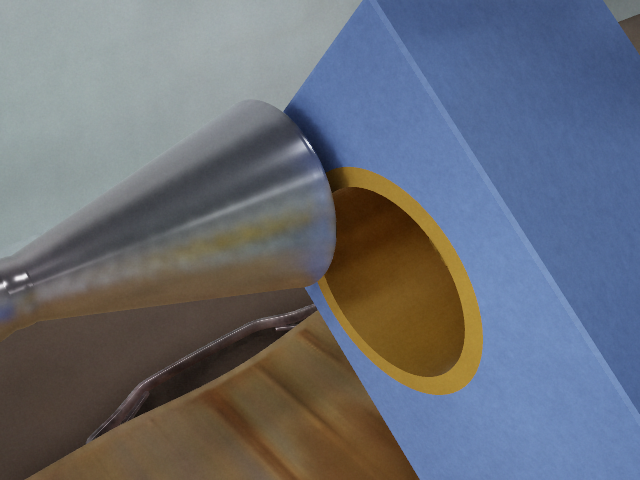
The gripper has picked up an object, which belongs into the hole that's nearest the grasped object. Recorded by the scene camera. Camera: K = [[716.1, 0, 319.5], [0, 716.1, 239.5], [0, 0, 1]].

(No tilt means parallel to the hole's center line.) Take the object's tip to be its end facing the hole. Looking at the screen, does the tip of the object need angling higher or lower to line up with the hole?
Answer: Higher
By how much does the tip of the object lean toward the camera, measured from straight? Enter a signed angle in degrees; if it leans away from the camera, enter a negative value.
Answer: -5°
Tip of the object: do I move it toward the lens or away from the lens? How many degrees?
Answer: Toward the lens, 5°
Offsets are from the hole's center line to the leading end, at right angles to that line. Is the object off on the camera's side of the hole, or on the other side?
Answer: the other side
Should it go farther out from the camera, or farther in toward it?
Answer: Farther in toward the camera, 14 mm.
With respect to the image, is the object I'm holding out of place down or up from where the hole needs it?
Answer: up
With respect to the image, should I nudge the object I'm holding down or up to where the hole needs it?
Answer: down
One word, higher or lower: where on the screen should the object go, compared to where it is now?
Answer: lower
